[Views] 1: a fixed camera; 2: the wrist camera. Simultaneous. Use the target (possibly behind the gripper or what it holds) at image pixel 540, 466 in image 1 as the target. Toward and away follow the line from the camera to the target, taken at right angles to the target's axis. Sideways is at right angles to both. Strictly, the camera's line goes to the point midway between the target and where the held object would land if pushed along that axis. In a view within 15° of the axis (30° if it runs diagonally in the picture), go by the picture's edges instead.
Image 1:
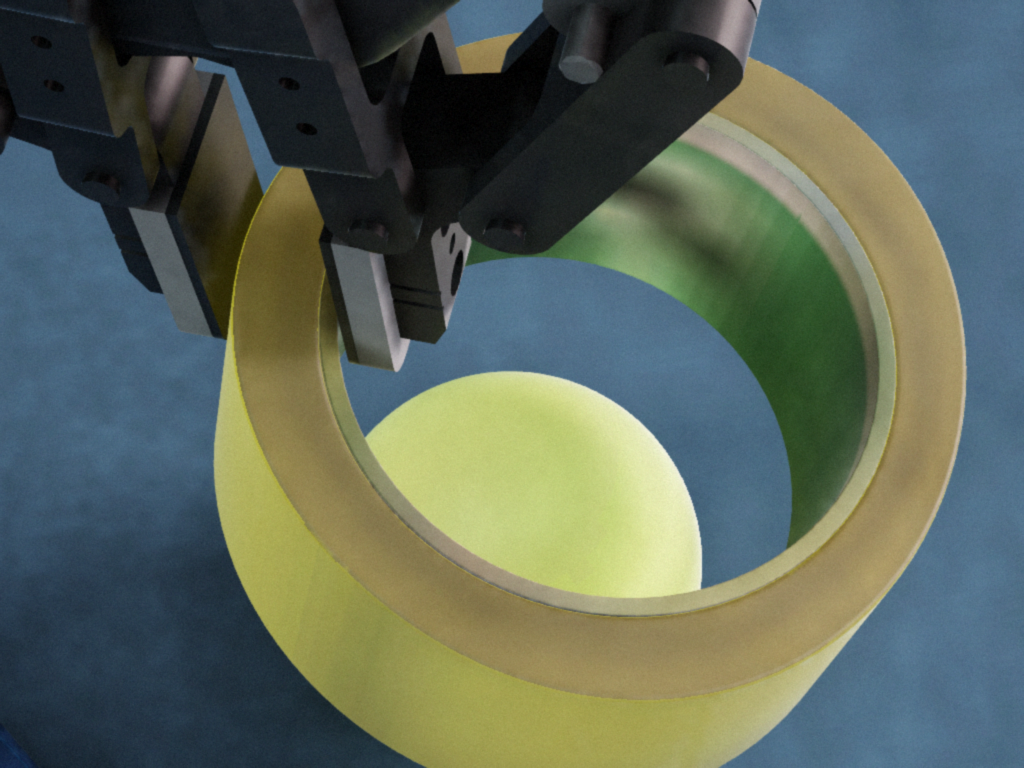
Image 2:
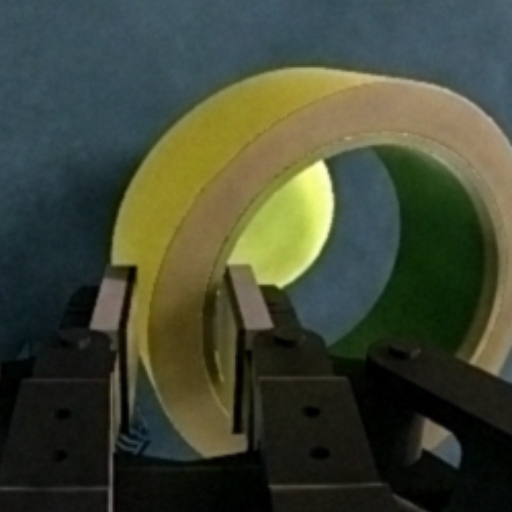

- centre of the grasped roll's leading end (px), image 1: (554, 473)
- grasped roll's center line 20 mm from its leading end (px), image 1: (576, 421)
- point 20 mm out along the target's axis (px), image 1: (561, 400)
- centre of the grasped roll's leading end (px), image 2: (289, 244)
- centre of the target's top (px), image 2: (270, 215)
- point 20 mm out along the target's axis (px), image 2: (294, 223)
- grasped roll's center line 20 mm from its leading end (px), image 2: (318, 266)
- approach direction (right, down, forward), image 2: [-0.17, -0.06, 0.98]
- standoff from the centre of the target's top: 11.2 mm
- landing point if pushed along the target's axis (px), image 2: (276, 239)
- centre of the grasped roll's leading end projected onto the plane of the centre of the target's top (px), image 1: (542, 509)
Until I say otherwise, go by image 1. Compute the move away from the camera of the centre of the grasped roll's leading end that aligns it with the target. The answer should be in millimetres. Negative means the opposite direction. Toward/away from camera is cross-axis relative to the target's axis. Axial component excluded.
7.5
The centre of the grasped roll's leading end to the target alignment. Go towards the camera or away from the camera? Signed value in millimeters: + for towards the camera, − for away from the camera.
-7.5
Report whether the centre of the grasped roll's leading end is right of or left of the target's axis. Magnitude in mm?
right, 2.3 mm
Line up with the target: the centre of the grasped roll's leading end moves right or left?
left
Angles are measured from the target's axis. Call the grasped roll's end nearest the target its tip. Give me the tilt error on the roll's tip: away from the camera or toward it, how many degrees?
Away from the camera, 8°
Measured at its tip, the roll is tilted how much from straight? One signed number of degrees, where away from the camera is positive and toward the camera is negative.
+8°
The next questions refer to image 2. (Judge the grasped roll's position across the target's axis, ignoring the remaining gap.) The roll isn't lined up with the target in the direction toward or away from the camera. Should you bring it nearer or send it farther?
Nearer
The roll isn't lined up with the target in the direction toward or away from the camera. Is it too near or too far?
Too far
